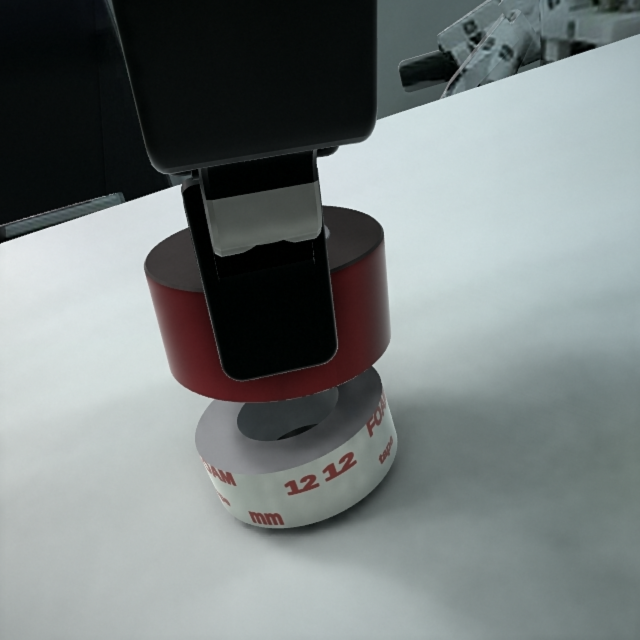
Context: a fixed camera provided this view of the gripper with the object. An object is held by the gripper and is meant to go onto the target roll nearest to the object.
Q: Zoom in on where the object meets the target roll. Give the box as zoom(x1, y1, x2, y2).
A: zoom(120, 210, 510, 600)
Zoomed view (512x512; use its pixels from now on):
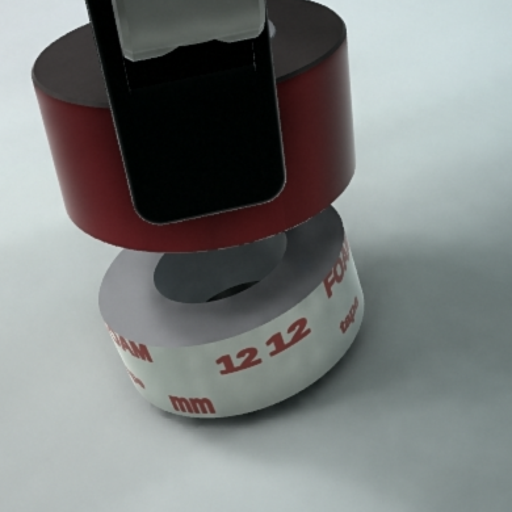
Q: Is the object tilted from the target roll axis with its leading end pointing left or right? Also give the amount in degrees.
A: 9 degrees left
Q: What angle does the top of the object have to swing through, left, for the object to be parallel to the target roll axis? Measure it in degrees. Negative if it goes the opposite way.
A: 9
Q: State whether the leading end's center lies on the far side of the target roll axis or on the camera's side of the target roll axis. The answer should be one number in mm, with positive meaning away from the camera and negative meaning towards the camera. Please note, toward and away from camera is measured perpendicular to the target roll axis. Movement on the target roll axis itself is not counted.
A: 8
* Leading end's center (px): [210, 170]
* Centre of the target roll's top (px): [219, 257]
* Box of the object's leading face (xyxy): [65, 109, 355, 254]
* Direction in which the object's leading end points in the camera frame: [0.11, 0.89, 0.44]
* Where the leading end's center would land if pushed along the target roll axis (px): [231, 228]
